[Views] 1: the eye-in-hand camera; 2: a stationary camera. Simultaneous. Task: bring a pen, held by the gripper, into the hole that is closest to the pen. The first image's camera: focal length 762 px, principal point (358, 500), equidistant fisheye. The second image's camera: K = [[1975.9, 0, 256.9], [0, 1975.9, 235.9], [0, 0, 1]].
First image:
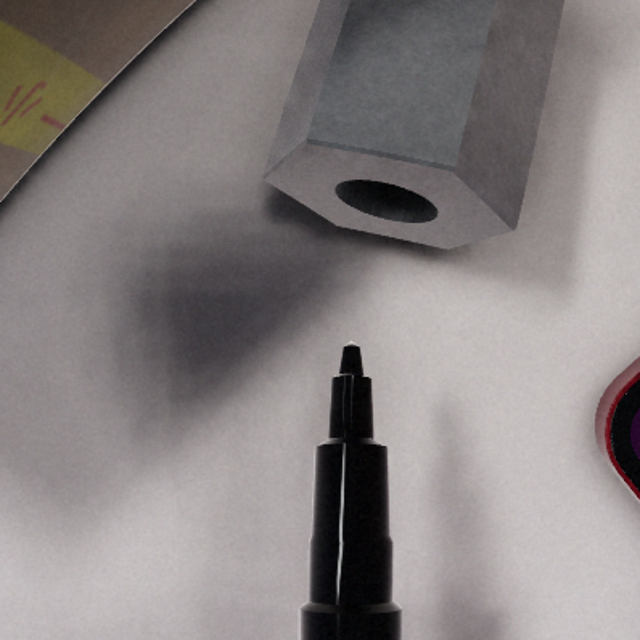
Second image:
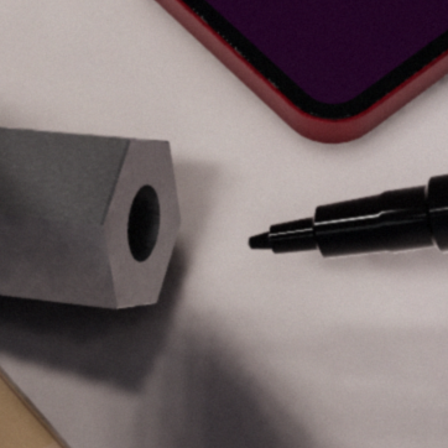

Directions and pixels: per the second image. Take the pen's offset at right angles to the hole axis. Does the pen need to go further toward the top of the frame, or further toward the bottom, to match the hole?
Further toward the top
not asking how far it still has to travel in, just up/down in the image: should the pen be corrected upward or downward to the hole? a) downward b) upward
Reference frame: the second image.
b
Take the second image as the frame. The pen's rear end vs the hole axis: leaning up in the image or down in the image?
Up
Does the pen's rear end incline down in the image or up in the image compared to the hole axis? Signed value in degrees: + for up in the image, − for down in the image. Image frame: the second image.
14
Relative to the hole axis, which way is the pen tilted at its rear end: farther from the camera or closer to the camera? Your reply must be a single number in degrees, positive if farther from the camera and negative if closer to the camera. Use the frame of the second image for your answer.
4
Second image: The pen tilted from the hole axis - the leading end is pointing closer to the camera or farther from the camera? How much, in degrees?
4 degrees closer
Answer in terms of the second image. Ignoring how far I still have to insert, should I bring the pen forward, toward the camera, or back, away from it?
I should bring it forward.
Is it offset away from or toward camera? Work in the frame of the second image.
Away
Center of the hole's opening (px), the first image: (386, 202)
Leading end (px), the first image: (351, 340)
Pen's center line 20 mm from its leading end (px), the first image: (351, 483)
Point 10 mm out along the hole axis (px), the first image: (368, 268)
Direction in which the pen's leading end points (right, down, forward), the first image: [0.00, -1.00, 0.03]
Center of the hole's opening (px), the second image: (144, 223)
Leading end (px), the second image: (246, 244)
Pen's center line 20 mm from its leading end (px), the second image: (348, 228)
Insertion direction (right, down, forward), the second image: [-0.93, -0.10, 0.35]
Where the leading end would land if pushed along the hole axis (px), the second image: (149, 233)
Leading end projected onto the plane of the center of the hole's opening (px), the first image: (385, 210)
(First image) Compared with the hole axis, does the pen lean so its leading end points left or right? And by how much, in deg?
14 degrees left
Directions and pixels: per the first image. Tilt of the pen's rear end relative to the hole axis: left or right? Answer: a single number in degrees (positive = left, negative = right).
-14
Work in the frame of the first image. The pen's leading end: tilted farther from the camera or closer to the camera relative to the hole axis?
Farther
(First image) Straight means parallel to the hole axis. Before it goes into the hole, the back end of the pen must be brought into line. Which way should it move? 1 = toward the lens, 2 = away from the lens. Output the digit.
2
